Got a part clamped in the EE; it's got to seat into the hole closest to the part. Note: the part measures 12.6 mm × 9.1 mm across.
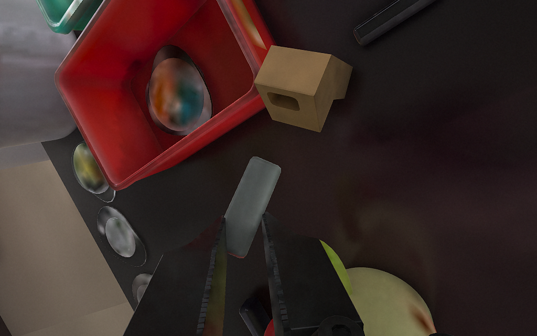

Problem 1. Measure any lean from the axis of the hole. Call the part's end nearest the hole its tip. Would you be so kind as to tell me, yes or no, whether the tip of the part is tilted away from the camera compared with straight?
Yes

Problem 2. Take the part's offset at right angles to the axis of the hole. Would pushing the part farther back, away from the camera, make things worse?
No

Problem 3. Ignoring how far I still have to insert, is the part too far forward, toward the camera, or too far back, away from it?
It's too far forward.

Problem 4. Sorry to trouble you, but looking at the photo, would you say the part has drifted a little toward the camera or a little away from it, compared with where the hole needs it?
toward

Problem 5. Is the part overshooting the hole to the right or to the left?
right

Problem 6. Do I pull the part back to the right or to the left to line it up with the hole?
left

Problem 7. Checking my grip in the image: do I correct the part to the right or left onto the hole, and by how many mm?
Left, 4.0 mm
